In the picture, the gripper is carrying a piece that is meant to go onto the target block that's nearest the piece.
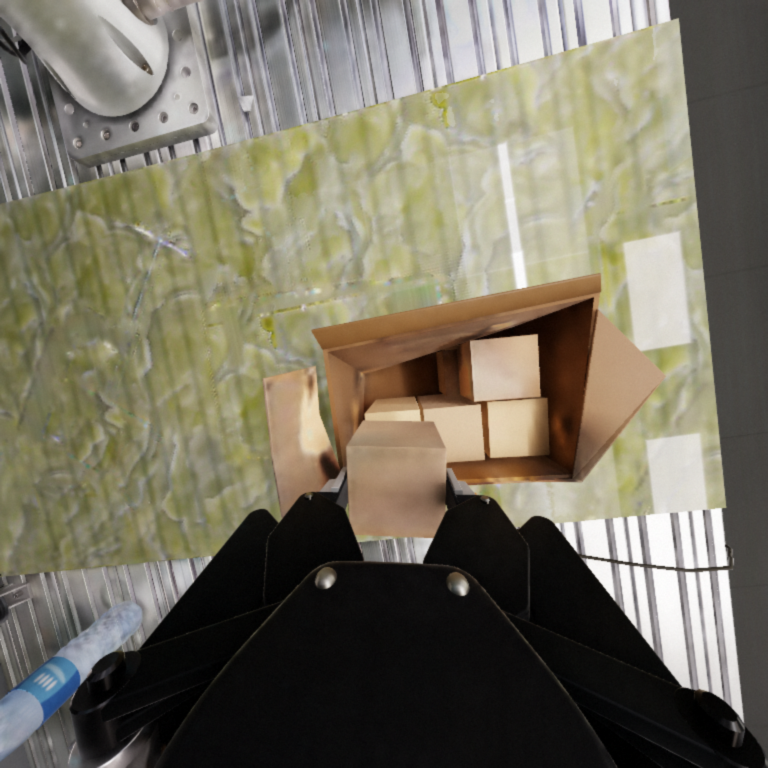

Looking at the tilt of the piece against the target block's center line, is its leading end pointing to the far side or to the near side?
Near side

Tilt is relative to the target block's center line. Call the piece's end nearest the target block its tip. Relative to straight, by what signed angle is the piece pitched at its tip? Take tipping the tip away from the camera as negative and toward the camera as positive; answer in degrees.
+4°

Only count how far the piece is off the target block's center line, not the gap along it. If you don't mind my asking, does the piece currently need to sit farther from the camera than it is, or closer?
farther

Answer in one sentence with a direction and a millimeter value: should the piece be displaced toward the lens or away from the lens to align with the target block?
It should be displaced 2 mm away from the lens.

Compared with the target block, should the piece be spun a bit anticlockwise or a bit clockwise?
anticlockwise

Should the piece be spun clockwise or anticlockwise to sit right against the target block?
anticlockwise

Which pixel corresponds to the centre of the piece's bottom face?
(398, 454)

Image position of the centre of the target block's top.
(394, 439)

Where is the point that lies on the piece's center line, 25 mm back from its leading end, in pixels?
(398, 468)

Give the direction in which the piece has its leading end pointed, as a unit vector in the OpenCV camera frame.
[0.06, -0.14, 0.99]

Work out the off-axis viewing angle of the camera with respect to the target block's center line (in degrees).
17

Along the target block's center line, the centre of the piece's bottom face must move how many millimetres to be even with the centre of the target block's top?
Unclear from this far: about 30 to 56 mm. A closer look would help.

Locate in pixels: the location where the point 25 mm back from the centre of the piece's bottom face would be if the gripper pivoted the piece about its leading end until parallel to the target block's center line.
(397, 466)

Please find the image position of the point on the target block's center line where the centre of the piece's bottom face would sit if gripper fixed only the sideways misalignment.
(391, 456)
